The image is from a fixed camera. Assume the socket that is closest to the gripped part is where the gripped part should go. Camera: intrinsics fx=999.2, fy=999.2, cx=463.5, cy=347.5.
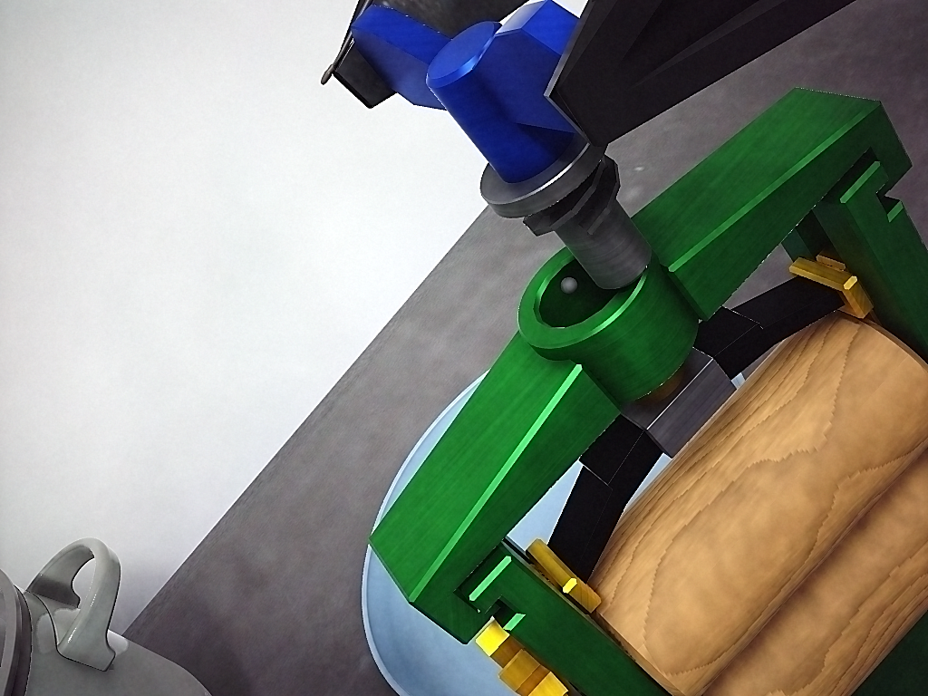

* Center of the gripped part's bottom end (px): (626, 269)
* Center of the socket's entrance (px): (580, 284)
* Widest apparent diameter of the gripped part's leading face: 66 px
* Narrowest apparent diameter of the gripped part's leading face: 36 px
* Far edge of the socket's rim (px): (563, 262)
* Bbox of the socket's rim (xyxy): [536, 245, 626, 325]
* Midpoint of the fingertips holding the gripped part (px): (442, 114)
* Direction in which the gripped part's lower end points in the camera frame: [0.59, 0.62, 0.52]
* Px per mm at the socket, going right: 5.2
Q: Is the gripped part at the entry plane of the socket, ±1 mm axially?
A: Yes
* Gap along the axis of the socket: 1 mm
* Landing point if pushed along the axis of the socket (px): (628, 272)
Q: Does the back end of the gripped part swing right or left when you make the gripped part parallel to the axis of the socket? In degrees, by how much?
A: Left, 1 degree
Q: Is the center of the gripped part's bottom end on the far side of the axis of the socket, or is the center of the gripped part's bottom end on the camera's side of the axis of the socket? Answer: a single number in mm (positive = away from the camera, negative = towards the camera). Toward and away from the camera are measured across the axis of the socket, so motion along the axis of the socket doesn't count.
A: -7
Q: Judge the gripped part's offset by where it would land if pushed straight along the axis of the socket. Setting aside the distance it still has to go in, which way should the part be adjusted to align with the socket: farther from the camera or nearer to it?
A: Farther
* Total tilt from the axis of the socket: 1 degree
